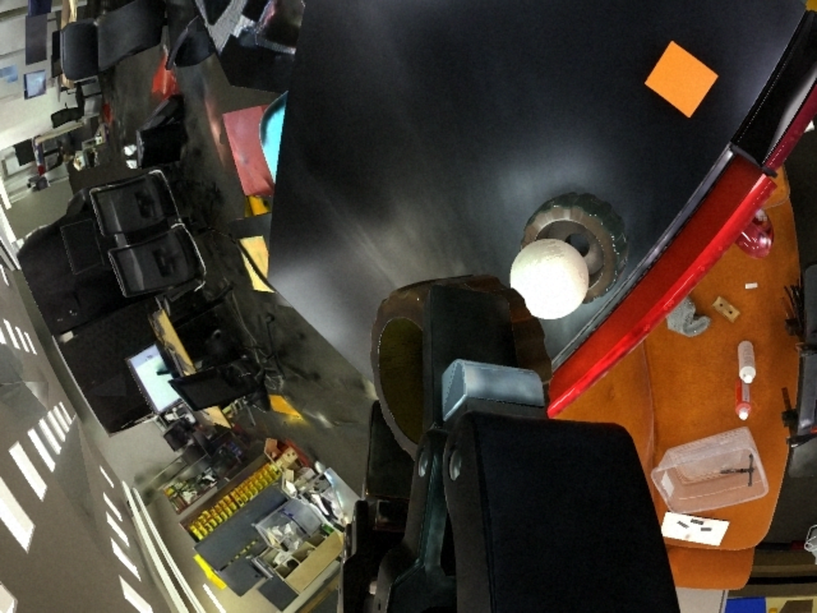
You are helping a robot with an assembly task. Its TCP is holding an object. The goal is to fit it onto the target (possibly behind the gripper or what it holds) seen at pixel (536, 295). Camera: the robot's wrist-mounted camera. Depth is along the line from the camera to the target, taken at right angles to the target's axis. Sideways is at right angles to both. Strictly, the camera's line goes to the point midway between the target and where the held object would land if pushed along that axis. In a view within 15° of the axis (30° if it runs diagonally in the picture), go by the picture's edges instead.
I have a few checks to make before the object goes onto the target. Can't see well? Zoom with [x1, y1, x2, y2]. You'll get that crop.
[390, 230, 640, 480]
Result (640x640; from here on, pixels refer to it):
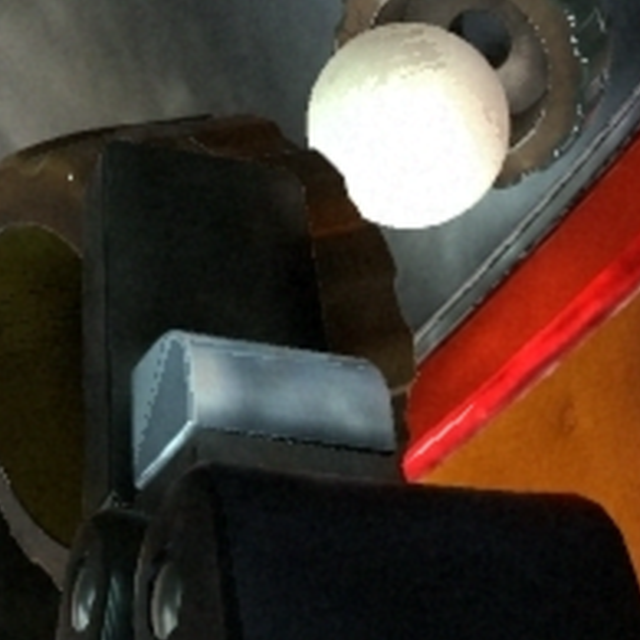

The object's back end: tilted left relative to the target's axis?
yes

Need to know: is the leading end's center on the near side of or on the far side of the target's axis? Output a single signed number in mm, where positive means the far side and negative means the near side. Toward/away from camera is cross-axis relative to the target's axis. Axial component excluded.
+4.9

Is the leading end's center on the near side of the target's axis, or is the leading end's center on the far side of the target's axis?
far side
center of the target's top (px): (375, 167)
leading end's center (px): (245, 337)
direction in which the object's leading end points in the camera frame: [0.86, -0.13, 0.50]
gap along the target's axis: 46.6 mm
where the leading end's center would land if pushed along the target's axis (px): (365, 190)
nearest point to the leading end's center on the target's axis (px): (256, 312)
